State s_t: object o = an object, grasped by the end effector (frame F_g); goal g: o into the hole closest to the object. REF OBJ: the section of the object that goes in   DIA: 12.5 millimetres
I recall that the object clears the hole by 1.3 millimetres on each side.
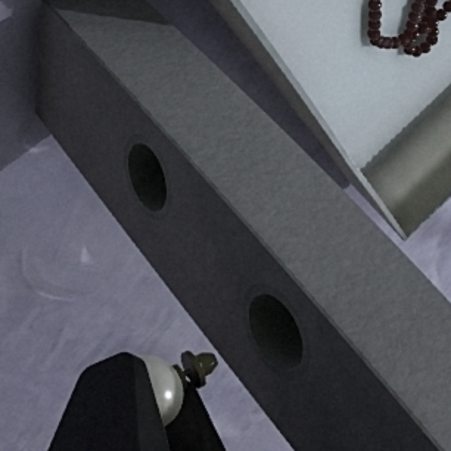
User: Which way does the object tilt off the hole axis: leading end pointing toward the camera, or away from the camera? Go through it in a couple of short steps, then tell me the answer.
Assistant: If it were straight, the object would be seen about 63° from end-on
It's seen about 71° from end-on
Its back end leans 71 - 63 = 8° away from the camera, so its leading end points toward the camera
So: toward
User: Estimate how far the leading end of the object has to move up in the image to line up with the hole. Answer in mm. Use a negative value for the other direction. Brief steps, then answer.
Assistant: Leading end at (215, 358), hole at (274, 332)
Gap along the axis ≈ 13.3 mm
Pushed straight in, it lands at (273, 330)
Its miss has a component of 2.7 px up in the image
Scale that way ≈ 5.49 px/mm
Offset = 2.7 / 5.49 = 0.5 mm
So: -0.5
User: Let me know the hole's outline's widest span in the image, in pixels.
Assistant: 83
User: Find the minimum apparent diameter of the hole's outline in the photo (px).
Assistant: 44
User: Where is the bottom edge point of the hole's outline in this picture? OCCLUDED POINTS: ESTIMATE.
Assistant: (293, 370)
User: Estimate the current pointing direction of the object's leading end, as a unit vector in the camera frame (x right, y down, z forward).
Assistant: [0.83, -0.40, 0.38]
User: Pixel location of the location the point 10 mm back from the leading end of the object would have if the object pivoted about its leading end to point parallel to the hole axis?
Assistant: (167, 381)
